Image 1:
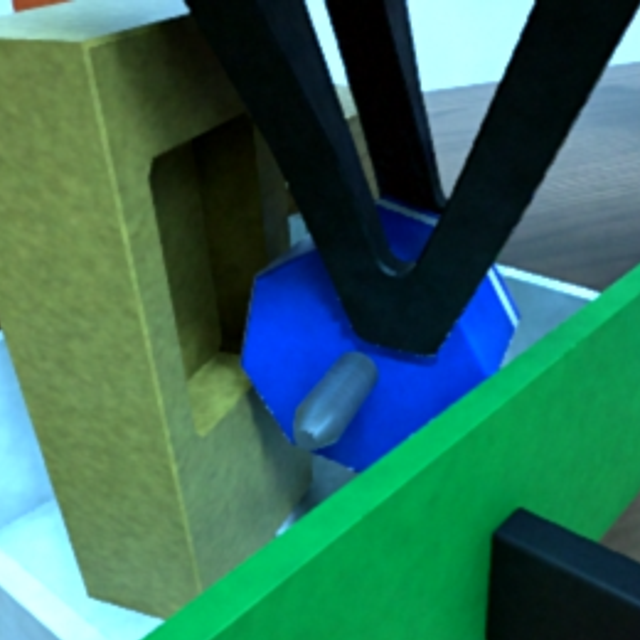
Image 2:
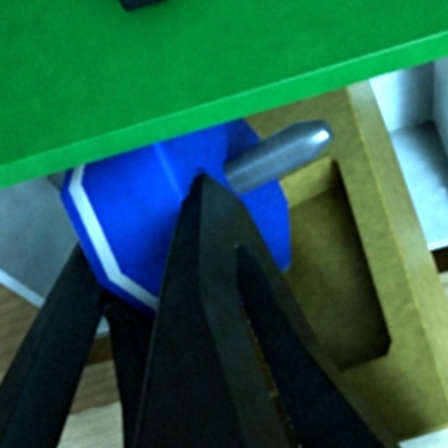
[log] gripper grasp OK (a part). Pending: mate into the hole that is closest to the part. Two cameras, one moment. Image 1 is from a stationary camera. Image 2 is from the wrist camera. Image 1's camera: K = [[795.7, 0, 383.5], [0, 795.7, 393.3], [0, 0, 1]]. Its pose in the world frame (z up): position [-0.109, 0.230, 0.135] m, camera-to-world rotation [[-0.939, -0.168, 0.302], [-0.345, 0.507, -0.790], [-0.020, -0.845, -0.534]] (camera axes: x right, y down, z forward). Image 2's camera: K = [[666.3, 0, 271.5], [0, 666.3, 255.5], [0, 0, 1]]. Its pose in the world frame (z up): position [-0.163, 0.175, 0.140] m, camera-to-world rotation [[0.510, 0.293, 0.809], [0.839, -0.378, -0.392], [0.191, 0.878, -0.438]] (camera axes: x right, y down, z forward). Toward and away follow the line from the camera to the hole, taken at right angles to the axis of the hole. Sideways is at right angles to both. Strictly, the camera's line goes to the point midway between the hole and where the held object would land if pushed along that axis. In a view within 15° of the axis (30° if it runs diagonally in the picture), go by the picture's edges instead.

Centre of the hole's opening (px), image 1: (224, 277)
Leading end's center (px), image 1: (274, 296)
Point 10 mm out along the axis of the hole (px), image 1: (276, 284)
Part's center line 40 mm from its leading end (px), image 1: (471, 375)
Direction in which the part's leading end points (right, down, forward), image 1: [-0.92, -0.38, 0.14]
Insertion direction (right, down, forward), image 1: [-0.94, -0.17, 0.30]
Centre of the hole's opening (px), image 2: (300, 272)
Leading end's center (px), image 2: (245, 254)
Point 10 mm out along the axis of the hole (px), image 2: (278, 259)
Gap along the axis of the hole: 3 mm
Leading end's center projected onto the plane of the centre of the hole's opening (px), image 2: (252, 258)
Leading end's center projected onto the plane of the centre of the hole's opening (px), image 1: (259, 294)

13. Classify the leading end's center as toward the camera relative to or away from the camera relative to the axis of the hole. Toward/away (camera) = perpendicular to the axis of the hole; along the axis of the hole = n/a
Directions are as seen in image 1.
Away

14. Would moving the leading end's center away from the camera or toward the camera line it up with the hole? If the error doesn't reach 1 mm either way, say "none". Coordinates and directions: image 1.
Toward

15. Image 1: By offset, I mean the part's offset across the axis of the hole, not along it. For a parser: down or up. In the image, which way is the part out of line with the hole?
down

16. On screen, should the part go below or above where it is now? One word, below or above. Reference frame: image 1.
above

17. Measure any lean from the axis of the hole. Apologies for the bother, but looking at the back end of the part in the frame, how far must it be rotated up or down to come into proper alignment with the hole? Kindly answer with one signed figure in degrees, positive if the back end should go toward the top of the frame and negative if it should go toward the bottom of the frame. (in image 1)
+13°

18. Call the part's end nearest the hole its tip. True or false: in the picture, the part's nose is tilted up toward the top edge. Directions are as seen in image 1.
True

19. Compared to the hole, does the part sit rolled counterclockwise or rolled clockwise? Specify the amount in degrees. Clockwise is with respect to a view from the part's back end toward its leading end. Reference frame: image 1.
Clockwise, 3°

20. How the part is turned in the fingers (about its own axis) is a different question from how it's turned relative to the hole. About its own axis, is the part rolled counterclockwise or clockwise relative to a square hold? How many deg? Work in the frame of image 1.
Clockwise, 1°

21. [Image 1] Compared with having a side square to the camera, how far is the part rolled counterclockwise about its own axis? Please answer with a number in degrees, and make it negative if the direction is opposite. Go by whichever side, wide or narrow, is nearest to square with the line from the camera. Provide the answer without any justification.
31

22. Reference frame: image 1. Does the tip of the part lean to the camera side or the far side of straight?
It leans to the camera side, by 8°.

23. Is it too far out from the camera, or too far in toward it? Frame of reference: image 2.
Too far out from the camera, 14 mm.

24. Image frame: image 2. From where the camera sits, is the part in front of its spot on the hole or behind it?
behind
